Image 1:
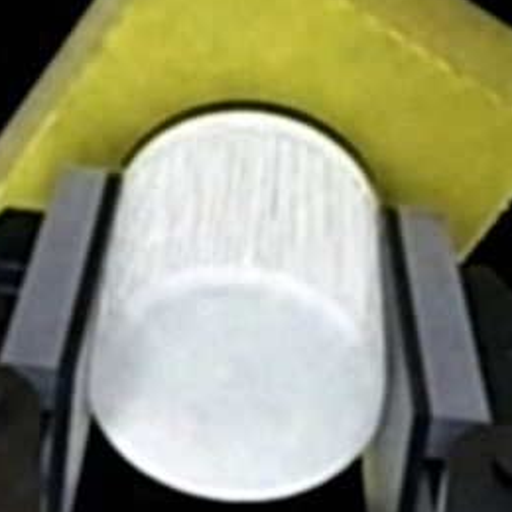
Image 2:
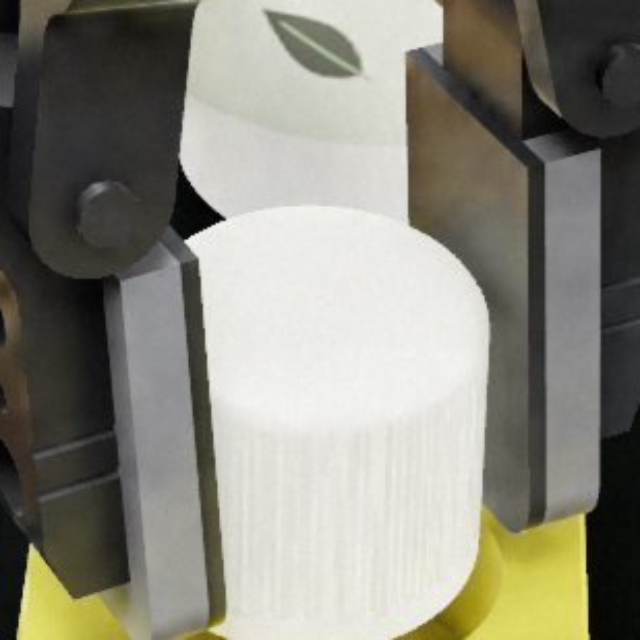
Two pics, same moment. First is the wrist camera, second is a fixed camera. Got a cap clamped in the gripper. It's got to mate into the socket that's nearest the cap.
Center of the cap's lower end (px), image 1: (245, 221)
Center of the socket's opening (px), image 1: (245, 225)
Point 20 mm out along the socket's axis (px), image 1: (239, 337)
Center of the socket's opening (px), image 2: (320, 571)
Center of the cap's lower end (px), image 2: (308, 535)
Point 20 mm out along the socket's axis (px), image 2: (314, 379)
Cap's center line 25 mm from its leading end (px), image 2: (313, 310)
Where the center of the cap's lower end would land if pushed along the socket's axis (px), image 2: (308, 558)
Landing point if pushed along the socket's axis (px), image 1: (246, 209)

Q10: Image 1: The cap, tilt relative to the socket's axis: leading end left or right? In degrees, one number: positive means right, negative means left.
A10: 1

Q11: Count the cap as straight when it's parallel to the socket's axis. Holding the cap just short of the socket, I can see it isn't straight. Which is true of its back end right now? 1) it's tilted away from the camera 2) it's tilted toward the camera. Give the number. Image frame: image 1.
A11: 1

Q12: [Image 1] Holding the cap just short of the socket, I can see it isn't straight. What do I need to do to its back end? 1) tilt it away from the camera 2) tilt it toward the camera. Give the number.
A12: 2

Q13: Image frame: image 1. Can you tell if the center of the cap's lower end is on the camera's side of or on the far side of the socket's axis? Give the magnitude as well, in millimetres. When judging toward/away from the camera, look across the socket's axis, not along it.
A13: Camera's side, 2.1 mm

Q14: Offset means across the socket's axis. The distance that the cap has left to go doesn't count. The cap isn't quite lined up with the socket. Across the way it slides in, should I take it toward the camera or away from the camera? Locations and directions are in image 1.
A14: away

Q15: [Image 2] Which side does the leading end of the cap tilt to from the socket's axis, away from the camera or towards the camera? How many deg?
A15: Away, 6 deg

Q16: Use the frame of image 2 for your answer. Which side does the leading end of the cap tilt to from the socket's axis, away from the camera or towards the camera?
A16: Away
